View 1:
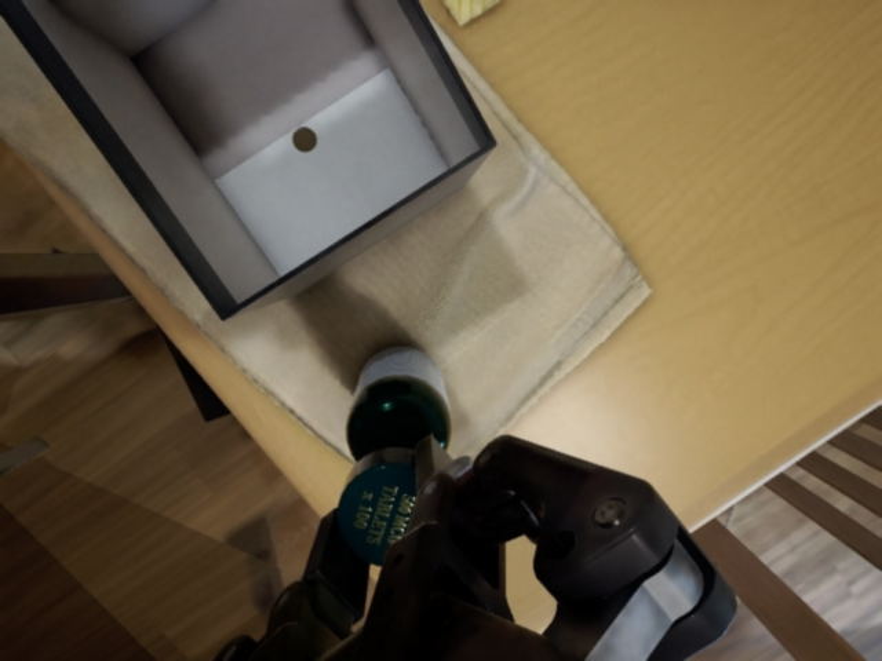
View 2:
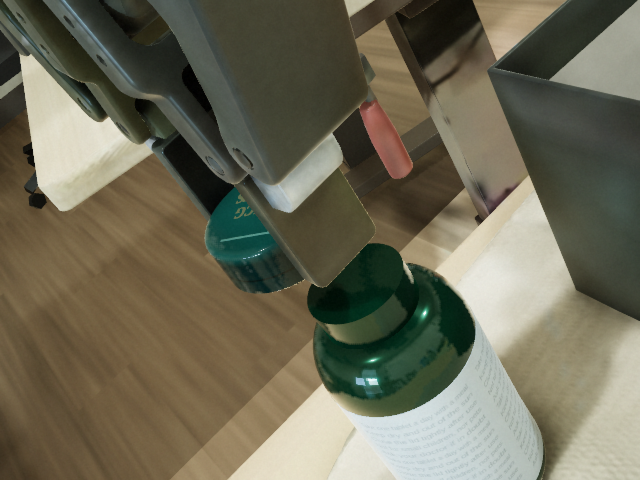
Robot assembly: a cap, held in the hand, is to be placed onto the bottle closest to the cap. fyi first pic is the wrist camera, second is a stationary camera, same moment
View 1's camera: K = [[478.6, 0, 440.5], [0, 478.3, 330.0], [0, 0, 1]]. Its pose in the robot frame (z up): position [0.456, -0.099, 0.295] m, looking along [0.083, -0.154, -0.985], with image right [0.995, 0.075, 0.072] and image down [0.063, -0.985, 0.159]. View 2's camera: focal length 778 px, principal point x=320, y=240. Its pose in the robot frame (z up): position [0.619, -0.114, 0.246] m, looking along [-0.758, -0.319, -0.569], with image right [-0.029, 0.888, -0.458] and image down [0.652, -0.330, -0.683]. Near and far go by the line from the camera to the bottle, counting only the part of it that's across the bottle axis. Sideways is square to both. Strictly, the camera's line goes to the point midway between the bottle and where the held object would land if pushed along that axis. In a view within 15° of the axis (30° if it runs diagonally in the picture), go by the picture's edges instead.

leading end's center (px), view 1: x=396, y=497
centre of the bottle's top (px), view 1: x=398, y=452
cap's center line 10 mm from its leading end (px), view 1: x=394, y=511
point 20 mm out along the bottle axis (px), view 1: x=397, y=474
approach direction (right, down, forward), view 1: [-0.07, -0.16, 0.98]
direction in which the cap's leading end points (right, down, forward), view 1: [-0.05, -0.17, 0.98]
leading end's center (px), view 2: x=292, y=239
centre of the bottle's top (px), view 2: x=354, y=282
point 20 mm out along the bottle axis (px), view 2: x=322, y=233
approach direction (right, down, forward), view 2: [0.46, 0.68, 0.57]
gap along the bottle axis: 21.7 mm
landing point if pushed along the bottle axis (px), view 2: x=328, y=291
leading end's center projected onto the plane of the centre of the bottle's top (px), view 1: x=397, y=471

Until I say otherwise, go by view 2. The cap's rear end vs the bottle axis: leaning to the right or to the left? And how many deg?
0°

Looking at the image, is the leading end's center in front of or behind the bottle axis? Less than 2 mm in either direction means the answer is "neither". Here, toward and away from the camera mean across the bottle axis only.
behind

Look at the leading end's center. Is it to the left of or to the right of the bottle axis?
left

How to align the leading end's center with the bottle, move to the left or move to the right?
right

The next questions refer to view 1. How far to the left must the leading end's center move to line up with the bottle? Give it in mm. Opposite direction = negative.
-0.3
